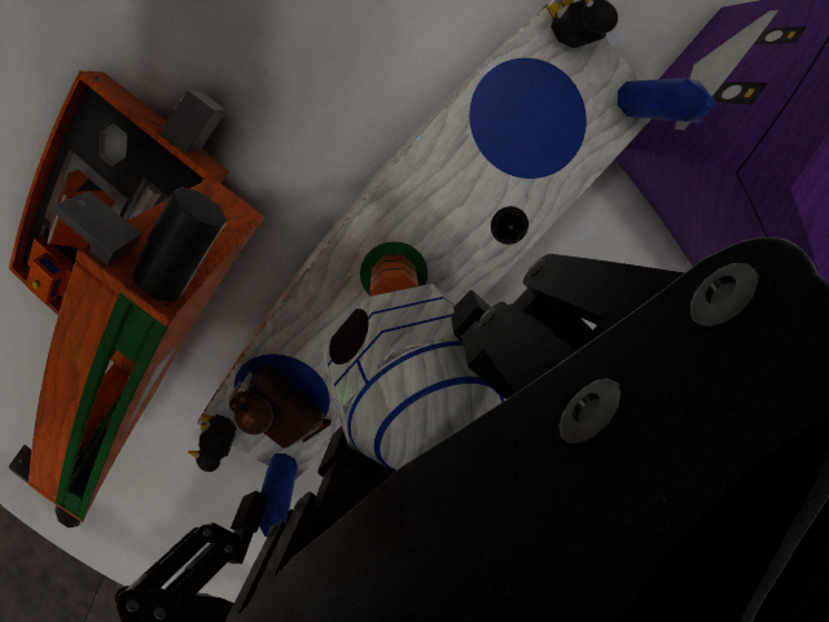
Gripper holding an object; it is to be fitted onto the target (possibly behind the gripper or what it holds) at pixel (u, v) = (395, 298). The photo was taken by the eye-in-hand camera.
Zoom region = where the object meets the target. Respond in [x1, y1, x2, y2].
[230, 230, 480, 480]
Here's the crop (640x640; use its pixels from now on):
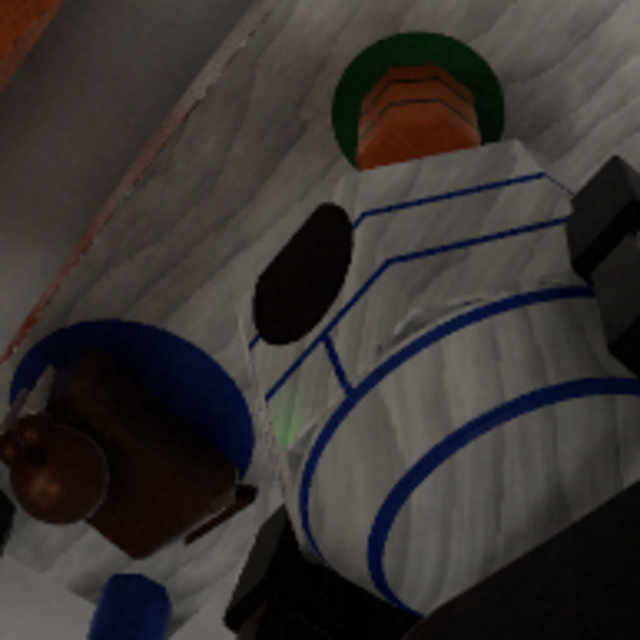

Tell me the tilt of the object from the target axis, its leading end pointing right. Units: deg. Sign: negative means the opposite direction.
-17

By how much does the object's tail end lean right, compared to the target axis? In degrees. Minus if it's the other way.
17

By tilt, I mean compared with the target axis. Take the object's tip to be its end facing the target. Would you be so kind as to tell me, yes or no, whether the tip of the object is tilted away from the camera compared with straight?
No

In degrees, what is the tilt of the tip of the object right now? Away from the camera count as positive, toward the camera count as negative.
-10°

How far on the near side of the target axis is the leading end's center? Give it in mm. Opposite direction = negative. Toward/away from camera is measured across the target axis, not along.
-2.5

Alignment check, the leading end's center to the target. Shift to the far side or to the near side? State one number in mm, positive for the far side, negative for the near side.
-2.5
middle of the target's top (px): (422, 178)
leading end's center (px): (437, 318)
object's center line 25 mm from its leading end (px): (538, 507)
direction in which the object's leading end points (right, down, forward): [-0.35, -0.55, 0.76]
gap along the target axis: 28.1 mm
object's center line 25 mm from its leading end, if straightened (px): (449, 485)
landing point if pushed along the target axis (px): (429, 196)
